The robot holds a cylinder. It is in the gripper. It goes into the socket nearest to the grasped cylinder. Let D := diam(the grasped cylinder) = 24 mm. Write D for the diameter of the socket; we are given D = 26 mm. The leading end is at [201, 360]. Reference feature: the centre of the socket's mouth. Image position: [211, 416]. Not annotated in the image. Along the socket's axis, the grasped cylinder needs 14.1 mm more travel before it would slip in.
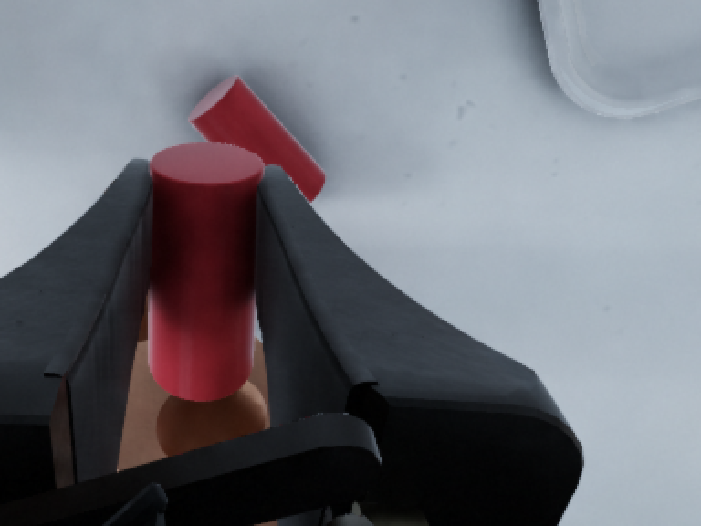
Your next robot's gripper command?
Tilt the cylinder's rear end 11° left, pivoting on its leading end. Move the cylinder 1.7 mm closer to the camera. Then guide it straight in.
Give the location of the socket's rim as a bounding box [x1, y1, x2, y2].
[156, 373, 266, 469]
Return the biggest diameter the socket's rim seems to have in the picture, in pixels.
114 px
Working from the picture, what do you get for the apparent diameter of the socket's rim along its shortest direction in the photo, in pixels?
92 px
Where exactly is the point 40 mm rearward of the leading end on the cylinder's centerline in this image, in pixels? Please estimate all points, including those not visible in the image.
[205, 200]
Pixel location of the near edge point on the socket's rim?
[220, 466]
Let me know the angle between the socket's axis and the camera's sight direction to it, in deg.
45°
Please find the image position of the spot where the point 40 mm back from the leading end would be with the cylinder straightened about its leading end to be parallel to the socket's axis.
[170, 202]
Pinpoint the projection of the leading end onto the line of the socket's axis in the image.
[201, 366]
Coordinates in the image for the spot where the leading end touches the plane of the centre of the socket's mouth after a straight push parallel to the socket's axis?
[210, 410]
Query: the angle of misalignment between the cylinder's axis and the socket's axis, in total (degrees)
11°
